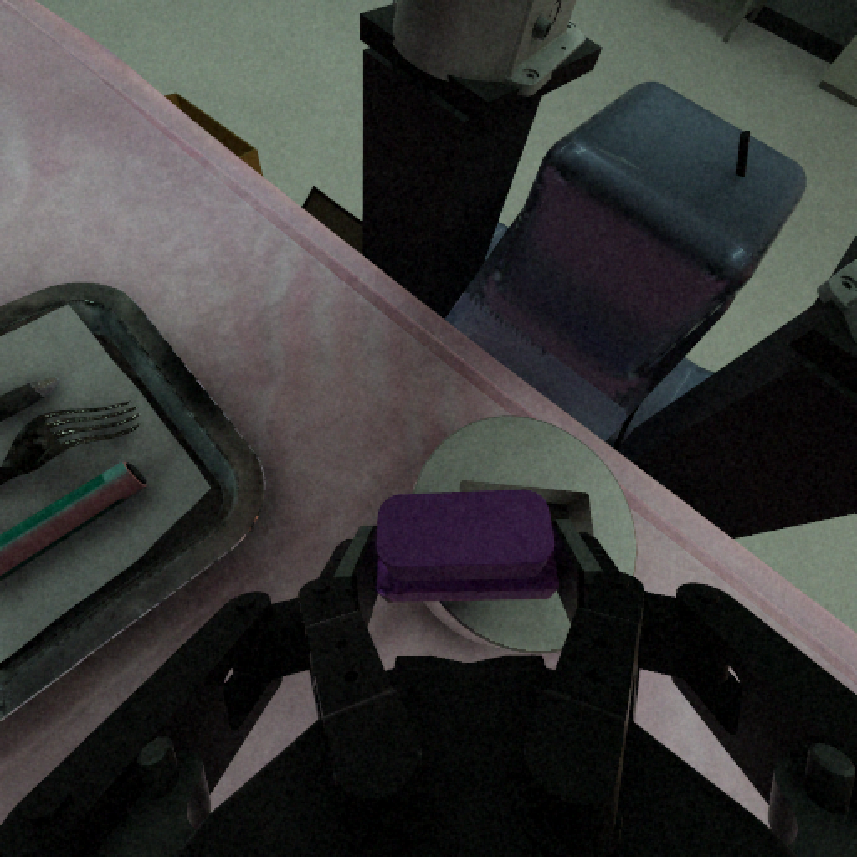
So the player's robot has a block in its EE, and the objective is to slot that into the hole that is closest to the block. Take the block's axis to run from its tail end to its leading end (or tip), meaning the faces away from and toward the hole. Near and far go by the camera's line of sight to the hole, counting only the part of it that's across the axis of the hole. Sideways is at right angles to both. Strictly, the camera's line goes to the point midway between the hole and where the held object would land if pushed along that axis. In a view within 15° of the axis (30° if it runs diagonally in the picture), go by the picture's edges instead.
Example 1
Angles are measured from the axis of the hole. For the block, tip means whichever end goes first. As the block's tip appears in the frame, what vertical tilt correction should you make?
Tip tilted up
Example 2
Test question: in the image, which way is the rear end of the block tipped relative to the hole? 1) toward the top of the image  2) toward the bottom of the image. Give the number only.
1
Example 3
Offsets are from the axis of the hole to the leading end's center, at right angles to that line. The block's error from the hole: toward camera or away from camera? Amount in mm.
Toward camera, 39.5 mm.
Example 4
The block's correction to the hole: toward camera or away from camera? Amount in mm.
Away from camera, 39.5 mm.
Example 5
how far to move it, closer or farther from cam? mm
farther, 39.5 mm
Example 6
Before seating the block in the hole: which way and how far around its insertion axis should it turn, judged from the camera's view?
clockwise 3°
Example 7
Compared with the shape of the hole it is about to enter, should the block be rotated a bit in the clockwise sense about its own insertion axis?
Yes
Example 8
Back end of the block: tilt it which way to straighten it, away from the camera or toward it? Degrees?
Away from the camera, 8°
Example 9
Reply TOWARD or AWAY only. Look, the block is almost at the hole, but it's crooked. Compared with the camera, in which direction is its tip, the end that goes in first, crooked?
AWAY
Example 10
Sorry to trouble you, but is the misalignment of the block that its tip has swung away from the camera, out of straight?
Yes
